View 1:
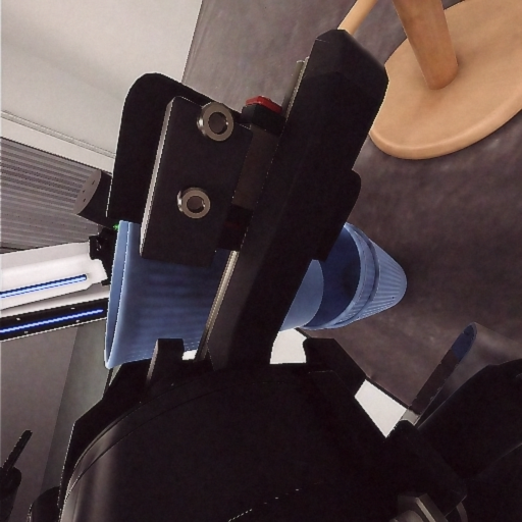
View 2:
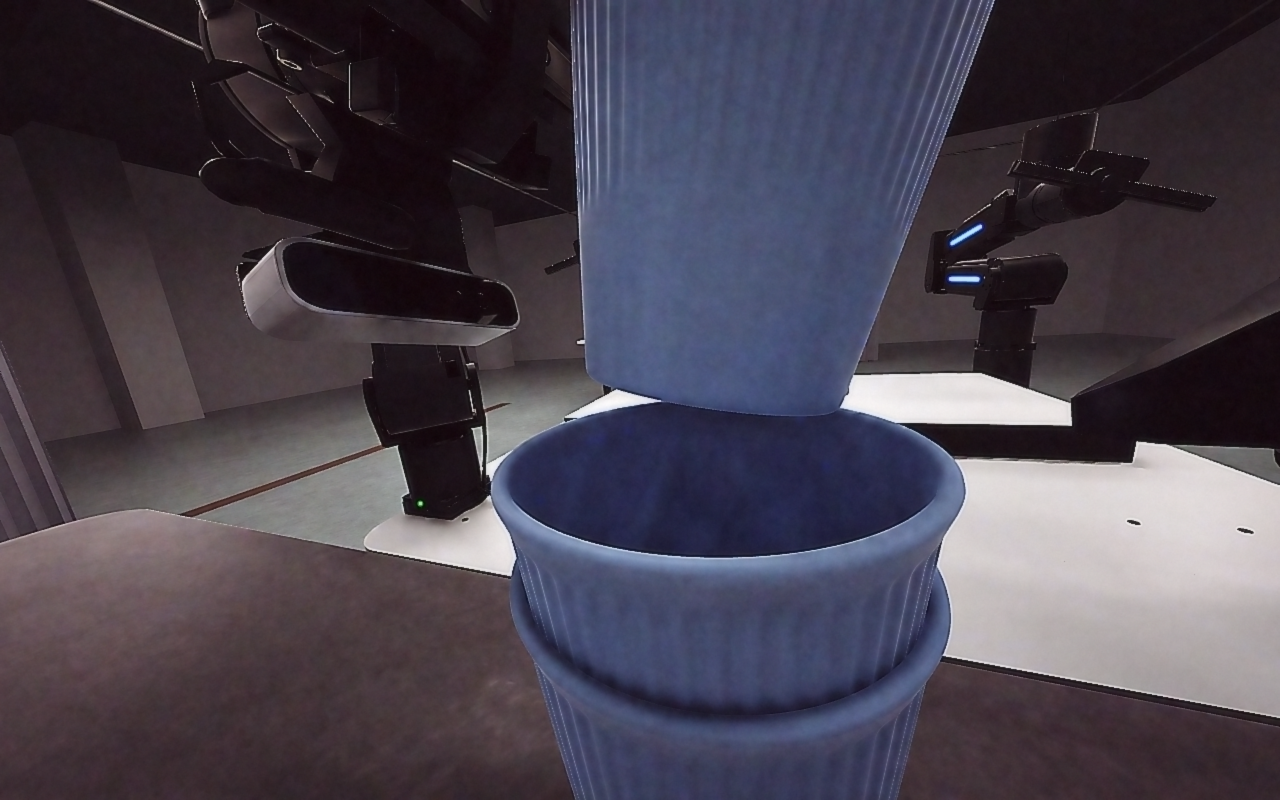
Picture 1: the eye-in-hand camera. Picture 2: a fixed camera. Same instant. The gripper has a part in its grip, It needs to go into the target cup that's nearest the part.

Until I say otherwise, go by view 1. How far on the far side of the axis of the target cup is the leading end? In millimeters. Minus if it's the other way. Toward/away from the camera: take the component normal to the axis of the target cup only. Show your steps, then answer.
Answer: View 1: leading end at (294, 285), target cup at (306, 269)
View 2: leading end at (706, 386), target cup at (703, 440)
Let g be the gap along the axis, d the offset away from view 1's camera, and s the offset downward in view 1
s ≈ 12.3 mm
In view 1 it looks 6.6 mm out along the axis: 0.59 g + 0.81 d - 0.05 s = 6.6
In view 2 it looks 12.4 mm out along the axis: 0.95 g + 0.02 d + 0.32 s = 12.4
Solving: g = 8.9 mm, d = 2.5 mm
Final answer: 2.5

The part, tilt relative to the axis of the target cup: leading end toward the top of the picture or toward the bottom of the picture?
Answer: up

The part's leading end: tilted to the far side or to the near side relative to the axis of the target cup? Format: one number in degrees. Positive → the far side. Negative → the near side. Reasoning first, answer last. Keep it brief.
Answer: If it were straight, the part would be seen about 38° from end-on
It's seen about 49° from end-on
Its rear end leans 49 - 38 = 11° to the far side, so its leading end points to the near side
Final answer: -11
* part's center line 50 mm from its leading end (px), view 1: (228, 280)
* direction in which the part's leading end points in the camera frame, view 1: [0.84, 0.11, 0.54]
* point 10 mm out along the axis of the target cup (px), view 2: (700, 393)
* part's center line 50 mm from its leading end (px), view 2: (742, 148)
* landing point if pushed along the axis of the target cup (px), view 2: (708, 423)
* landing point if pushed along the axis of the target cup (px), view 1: (302, 286)

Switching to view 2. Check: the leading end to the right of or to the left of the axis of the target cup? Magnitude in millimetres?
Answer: right, 1.4 mm

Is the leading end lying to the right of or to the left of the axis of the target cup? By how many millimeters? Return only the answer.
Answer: right, 1.4 mm

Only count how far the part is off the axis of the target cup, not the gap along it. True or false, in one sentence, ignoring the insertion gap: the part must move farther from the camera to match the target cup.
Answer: False, it must not move farther from the camera.

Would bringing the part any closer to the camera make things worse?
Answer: No
